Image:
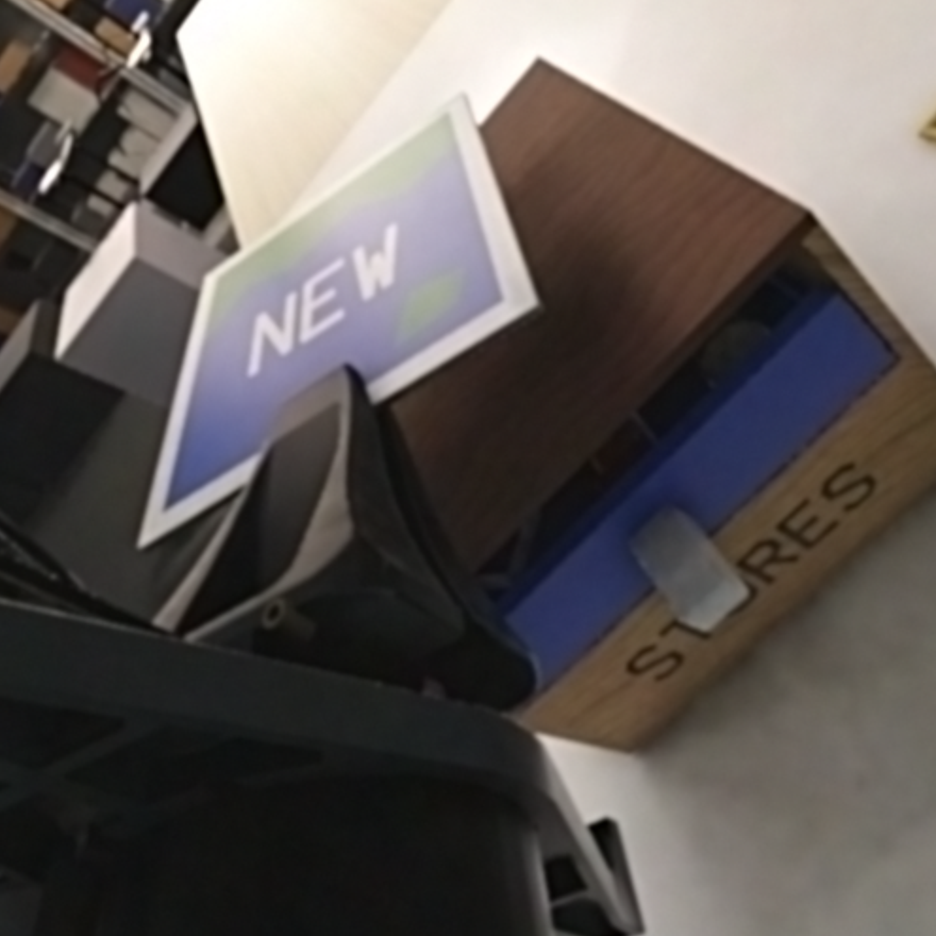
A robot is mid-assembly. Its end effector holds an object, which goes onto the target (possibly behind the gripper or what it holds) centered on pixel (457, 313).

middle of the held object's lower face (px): [330, 292]
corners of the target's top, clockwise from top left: [539, 52], [815, 210], [338, 691], [273, 366]
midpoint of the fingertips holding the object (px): [328, 406]
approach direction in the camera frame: [0.69, 0.47, 0.55]
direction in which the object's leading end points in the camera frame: [0.57, 0.62, 0.55]
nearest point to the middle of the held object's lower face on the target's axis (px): [352, 243]
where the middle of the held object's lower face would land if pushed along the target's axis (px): [440, 358]
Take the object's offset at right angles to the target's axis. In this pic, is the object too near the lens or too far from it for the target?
Too near
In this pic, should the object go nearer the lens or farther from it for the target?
Farther
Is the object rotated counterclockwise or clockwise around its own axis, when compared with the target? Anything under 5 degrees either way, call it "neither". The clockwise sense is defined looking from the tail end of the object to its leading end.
clockwise
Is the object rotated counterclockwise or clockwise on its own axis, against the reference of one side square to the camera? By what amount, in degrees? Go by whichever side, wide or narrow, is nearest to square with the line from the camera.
clockwise, 26 degrees
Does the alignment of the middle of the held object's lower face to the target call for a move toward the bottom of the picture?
no
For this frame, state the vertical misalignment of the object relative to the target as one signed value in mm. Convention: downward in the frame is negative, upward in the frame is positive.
-15 mm
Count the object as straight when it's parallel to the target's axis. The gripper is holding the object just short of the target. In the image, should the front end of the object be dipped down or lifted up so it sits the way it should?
up
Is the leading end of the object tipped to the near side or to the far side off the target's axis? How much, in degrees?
far side, 1 degree
